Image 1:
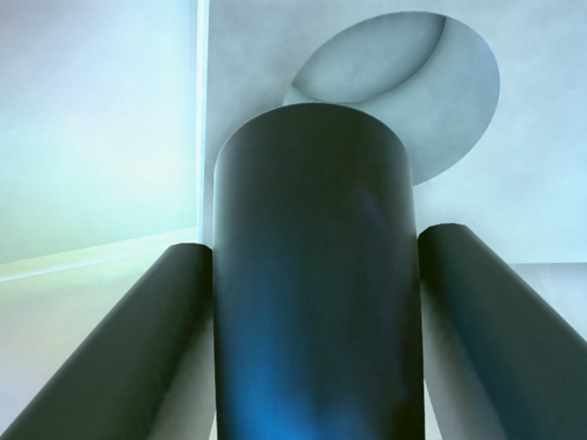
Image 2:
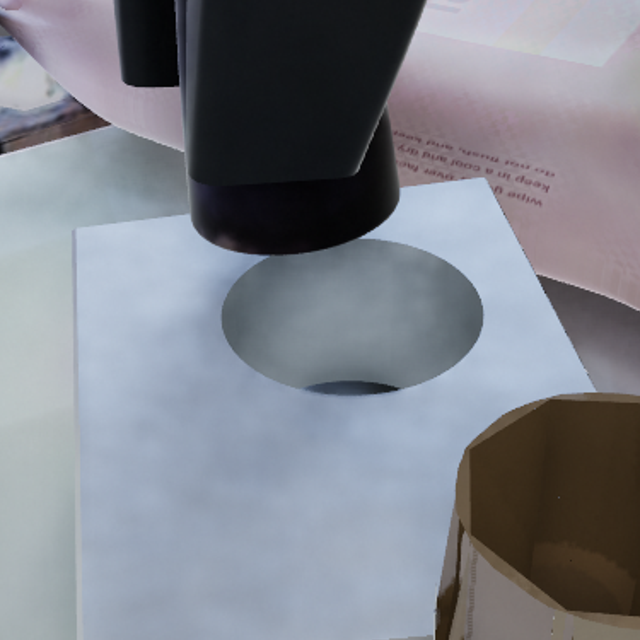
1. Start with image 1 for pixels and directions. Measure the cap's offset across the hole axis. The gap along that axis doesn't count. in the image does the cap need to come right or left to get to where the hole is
right
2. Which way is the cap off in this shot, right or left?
It's off to the left.
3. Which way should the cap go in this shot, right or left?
It should go right.
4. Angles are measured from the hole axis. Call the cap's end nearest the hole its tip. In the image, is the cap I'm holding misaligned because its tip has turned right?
Yes
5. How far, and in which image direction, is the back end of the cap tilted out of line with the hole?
7° to the left
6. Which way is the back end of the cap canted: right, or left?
It's canted left.
